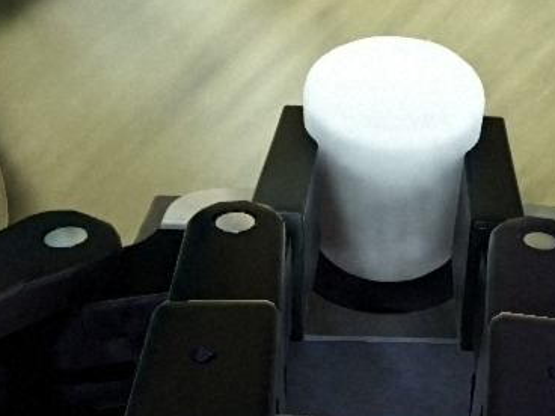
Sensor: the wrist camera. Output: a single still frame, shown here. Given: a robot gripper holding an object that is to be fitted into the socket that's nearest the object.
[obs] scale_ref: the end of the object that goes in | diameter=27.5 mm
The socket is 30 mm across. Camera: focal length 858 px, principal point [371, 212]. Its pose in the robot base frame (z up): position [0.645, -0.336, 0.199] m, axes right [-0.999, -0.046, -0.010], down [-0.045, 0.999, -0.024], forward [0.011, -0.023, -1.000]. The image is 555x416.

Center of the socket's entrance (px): [383, 264]
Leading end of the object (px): [386, 230]
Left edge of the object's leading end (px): [312, 226]
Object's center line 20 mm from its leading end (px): [391, 144]
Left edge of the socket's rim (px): [298, 260]
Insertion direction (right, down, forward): [-0.03, 0.88, 0.48]
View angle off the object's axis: 44°
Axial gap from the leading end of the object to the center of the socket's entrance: 4.2 mm
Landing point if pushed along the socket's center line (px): [385, 250]
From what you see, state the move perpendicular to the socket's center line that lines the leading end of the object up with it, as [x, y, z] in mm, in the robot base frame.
[0.2, 2.3, 4.0]
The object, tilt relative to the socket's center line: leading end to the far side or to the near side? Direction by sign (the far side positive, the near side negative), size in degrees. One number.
16
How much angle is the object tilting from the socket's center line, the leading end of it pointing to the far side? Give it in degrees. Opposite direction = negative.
16
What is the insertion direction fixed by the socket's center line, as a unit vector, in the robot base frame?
[0.00, 0.87, -0.50]
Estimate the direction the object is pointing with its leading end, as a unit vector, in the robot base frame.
[0.00, 0.70, -0.72]
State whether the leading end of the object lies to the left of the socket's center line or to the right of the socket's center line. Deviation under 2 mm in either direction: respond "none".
none
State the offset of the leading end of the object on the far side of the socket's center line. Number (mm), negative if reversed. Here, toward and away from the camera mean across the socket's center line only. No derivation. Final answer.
4.6
